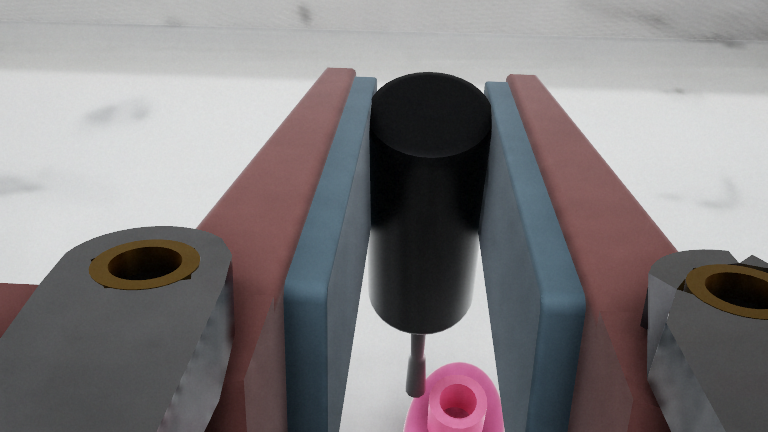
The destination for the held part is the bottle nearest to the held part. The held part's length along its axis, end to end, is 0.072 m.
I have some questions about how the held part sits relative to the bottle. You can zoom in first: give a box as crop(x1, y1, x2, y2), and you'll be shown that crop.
crop(330, 212, 550, 432)
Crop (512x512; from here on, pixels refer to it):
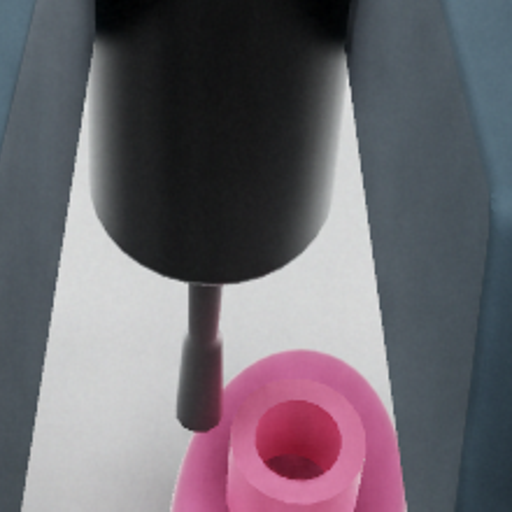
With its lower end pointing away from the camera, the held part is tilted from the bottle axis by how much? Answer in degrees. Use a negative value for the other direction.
-1.2
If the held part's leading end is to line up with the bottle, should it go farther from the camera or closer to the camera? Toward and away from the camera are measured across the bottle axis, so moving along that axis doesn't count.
Closer
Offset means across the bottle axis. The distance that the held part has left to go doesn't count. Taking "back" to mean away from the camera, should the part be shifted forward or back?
forward
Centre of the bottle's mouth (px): [298, 439]
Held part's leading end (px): [198, 410]
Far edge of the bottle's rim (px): [300, 399]
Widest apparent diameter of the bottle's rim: 88 px
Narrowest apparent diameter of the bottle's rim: 80 px
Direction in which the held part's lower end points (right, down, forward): [0.01, 0.64, 0.77]
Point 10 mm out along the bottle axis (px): [305, 383]
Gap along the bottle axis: 0.8 mm
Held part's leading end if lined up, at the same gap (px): [298, 435]
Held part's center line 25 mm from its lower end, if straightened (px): [205, 254]
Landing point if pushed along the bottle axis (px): [198, 415]
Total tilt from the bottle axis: 1.2 degrees
